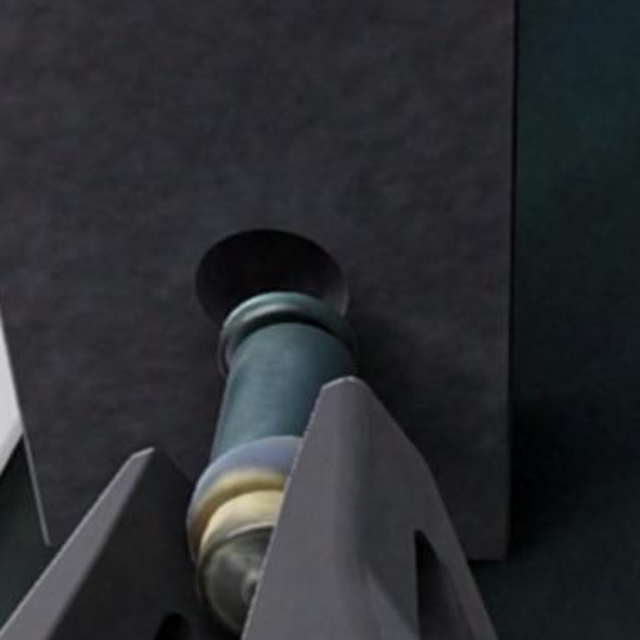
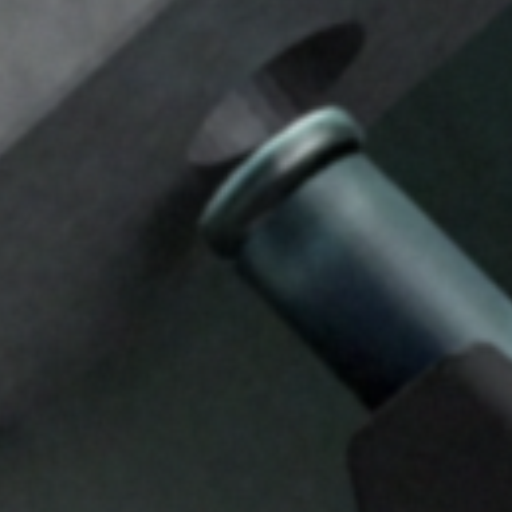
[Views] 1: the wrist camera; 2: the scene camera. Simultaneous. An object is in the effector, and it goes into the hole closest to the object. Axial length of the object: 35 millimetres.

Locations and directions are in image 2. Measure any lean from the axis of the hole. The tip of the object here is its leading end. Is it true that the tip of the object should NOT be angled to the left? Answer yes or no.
yes

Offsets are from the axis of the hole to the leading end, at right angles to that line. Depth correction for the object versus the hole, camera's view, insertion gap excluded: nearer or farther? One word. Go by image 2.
nearer

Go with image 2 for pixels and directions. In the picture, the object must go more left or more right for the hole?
More right

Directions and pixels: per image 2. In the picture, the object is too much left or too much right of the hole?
Too much left
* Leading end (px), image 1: (289, 345)
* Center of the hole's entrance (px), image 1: (271, 289)
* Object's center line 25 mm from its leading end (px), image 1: (269, 518)
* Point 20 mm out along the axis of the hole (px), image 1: (253, 429)
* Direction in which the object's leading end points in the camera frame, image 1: [0.10, -0.48, 0.87]
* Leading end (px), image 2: (269, 172)
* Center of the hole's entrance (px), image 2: (278, 94)
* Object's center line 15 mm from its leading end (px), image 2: (404, 319)
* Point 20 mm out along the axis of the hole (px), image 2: (444, 306)
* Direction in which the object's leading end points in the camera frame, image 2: [-0.67, -0.72, 0.18]
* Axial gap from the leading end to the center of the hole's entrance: 3.5 mm
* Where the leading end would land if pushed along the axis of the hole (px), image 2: (241, 136)
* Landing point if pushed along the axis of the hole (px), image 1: (291, 322)

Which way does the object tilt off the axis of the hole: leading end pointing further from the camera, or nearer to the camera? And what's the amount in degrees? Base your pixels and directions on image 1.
Further, 5°

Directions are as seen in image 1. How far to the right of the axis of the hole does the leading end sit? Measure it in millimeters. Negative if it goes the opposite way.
+2.5

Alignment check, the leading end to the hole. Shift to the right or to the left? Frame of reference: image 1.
Left
